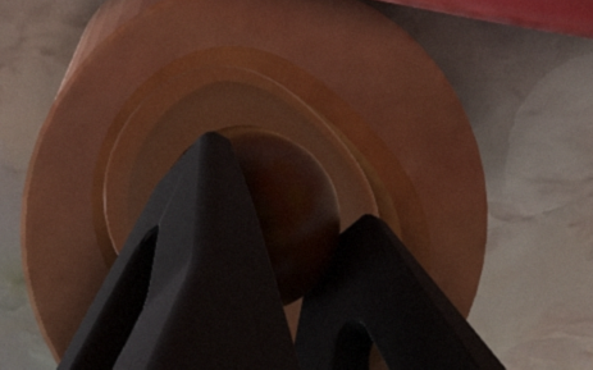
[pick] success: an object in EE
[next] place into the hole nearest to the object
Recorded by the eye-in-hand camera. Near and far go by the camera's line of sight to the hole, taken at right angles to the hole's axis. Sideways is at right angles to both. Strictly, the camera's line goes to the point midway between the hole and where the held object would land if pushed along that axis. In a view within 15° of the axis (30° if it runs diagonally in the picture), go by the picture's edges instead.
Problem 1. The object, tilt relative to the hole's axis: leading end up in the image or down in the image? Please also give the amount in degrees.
up, 1.1°

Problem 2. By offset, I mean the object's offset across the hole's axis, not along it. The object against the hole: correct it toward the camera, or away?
away

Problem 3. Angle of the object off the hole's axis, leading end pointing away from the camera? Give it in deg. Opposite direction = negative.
-6.8

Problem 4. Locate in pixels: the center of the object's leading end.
[252, 209]

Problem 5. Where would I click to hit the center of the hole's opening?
[273, 218]

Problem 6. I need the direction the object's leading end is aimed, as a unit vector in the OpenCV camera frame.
[-0.31, -0.01, 0.95]

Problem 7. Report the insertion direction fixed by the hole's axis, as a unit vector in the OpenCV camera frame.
[-0.22, 0.07, 0.97]

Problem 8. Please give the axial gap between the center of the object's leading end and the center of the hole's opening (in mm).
8 mm

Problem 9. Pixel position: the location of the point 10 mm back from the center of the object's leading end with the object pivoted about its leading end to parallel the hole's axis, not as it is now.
[271, 218]

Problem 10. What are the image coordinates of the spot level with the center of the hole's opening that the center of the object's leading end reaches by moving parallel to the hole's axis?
[239, 202]
